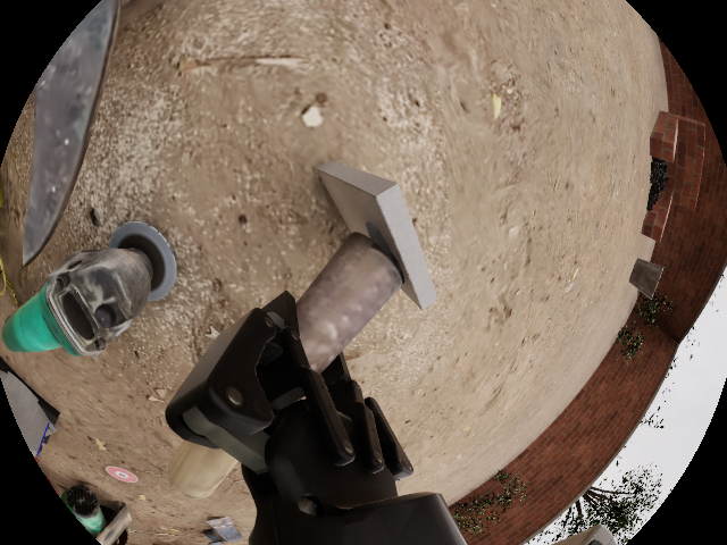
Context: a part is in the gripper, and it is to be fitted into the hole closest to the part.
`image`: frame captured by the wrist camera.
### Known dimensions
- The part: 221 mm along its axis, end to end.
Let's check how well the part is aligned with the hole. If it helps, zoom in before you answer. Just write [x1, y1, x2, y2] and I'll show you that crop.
[230, 190, 430, 390]
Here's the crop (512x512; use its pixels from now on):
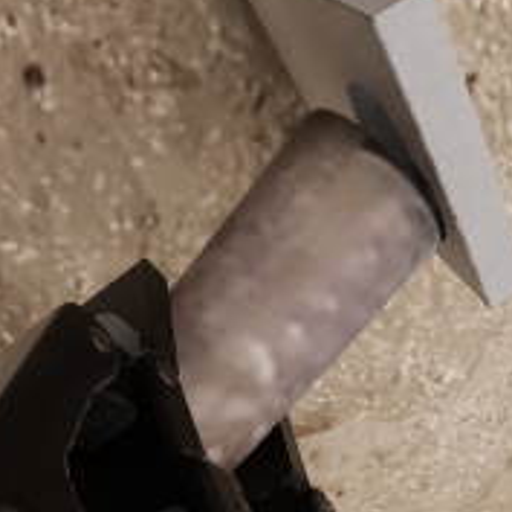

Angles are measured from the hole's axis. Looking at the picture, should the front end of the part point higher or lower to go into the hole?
lower

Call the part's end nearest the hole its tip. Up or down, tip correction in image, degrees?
Down 15°

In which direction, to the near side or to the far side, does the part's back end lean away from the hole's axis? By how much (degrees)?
Near side, 13 degrees

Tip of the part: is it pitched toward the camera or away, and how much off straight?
Away, 13°

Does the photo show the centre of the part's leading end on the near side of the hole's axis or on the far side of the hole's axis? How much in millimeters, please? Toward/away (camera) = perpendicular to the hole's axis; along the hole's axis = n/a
Unclear from this view: somewhere between 9 mm to the near side and 8 mm to the far side. A closer look or another angle would help.

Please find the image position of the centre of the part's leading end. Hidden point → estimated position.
(372, 181)

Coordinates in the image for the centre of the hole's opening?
(396, 163)

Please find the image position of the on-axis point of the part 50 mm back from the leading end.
(256, 321)

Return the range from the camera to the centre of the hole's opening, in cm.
19.0 cm

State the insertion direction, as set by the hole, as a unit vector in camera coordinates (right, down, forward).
[0.82, -0.56, 0.10]

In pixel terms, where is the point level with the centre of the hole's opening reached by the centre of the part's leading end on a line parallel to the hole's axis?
(400, 163)

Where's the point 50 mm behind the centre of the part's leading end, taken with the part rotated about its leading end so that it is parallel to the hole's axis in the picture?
(222, 283)

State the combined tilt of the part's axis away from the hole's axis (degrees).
20 degrees
